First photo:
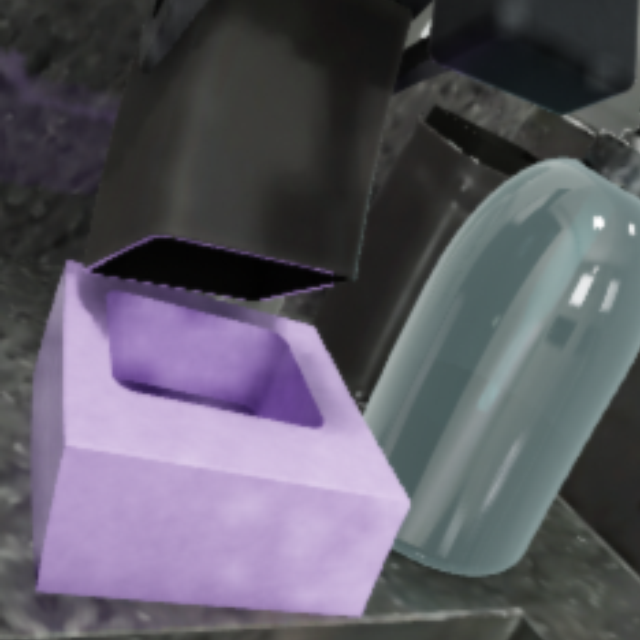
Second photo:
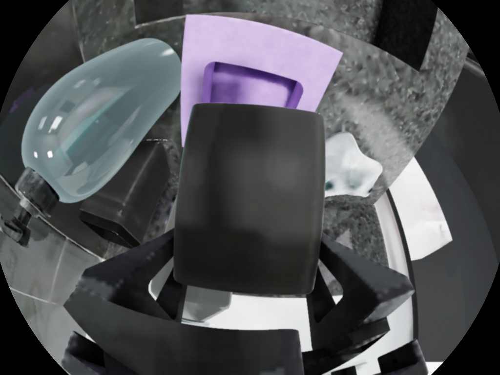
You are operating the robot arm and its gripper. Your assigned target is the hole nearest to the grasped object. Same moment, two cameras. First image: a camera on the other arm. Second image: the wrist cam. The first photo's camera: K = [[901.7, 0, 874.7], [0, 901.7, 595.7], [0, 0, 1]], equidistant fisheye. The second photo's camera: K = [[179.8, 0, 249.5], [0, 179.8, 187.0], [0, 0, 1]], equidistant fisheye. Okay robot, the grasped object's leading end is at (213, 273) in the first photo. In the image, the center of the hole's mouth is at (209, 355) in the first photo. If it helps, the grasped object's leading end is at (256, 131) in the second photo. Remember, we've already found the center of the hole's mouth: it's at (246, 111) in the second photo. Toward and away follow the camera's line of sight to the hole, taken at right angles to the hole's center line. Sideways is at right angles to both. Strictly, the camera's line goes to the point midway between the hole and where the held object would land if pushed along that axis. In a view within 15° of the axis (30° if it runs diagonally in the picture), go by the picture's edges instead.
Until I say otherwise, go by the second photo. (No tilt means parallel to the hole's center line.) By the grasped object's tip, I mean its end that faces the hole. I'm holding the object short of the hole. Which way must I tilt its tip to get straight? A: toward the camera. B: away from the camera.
B

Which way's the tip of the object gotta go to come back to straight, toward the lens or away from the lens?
Away

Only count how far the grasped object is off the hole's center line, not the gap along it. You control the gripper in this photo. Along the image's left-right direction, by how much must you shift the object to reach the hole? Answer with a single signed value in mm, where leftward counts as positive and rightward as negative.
+9.3 mm

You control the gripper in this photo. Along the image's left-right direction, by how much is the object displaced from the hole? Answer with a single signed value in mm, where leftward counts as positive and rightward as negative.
-9.3 mm

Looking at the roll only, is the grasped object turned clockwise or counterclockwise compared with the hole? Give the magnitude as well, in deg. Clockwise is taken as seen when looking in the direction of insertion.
Counterclockwise, 9.9°

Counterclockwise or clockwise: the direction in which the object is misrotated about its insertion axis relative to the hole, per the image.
counterclockwise
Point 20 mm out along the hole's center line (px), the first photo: (233, 296)
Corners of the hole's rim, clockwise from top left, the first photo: (105, 287), (284, 333), (329, 432), (113, 387)
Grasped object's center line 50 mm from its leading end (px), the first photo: (247, 110)
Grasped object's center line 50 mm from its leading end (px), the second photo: (249, 212)
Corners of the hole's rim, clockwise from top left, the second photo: (205, 60), (306, 84), (276, 153), (199, 136)
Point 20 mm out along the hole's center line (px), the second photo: (242, 125)
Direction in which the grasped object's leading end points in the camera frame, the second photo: [0.08, -0.99, 0.10]
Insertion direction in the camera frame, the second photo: [0.09, -0.79, 0.61]
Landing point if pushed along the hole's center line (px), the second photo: (258, 113)
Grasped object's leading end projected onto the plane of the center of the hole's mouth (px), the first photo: (183, 350)
